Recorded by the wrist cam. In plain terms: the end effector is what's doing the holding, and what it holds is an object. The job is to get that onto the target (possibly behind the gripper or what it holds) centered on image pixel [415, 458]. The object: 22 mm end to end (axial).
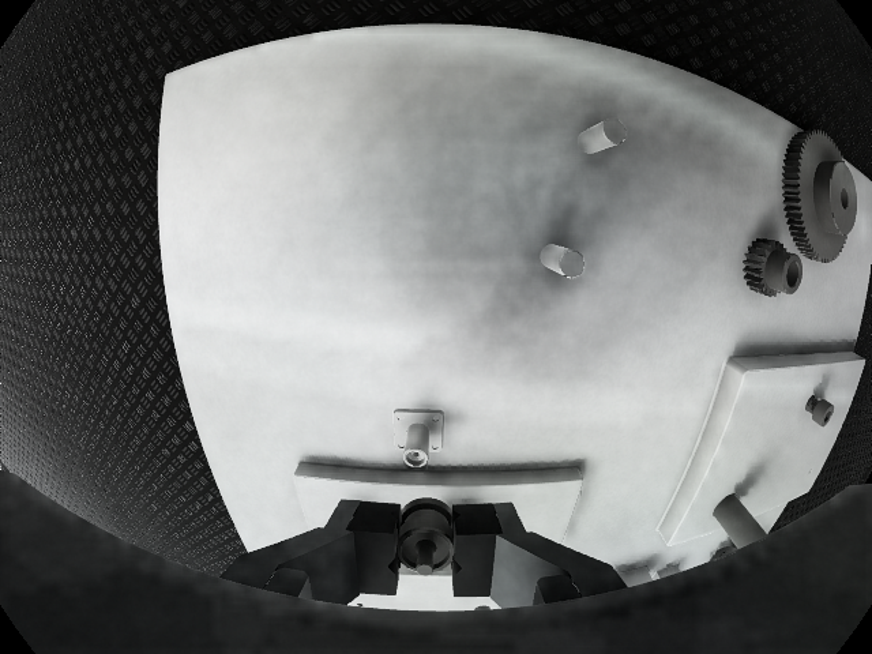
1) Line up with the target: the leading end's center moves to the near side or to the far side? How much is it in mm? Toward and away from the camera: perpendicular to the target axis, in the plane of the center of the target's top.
far side, 0.7 mm
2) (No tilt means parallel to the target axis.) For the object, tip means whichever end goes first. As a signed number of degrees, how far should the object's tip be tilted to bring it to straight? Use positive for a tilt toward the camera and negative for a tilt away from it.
+19°
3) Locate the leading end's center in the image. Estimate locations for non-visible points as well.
(426, 520)
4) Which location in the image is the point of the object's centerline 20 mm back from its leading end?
(425, 564)
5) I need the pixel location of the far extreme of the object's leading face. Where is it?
(425, 542)
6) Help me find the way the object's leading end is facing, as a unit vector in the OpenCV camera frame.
[0.00, 0.02, 1.00]
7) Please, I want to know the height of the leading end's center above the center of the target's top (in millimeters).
27.6 mm
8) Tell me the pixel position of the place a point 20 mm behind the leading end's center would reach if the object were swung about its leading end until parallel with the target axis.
(424, 583)
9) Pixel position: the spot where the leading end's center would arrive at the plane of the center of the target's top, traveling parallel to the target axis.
(429, 457)
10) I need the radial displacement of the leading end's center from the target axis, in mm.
4.5 mm
